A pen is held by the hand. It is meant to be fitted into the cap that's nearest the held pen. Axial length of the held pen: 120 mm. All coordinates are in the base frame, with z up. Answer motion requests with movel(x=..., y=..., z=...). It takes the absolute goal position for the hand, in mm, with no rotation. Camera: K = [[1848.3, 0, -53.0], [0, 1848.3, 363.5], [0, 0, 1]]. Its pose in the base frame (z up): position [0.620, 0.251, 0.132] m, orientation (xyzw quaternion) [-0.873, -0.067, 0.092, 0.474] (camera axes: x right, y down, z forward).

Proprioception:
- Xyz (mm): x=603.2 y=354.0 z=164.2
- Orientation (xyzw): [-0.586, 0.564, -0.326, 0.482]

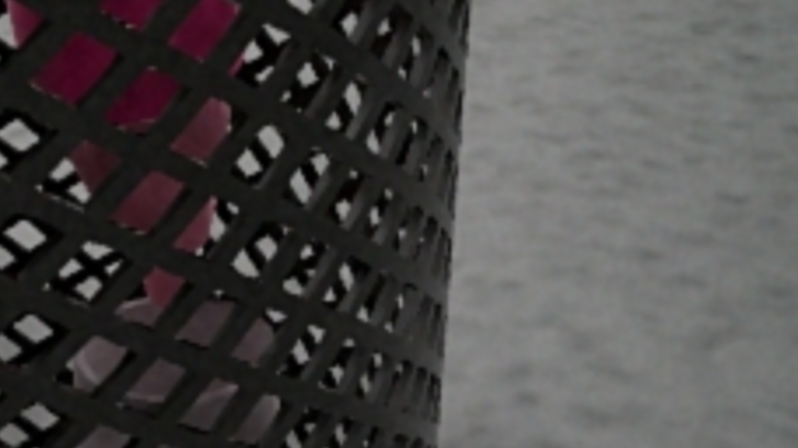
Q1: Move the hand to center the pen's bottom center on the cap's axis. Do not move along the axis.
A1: movel(x=603.1, y=353.8, z=164.2)
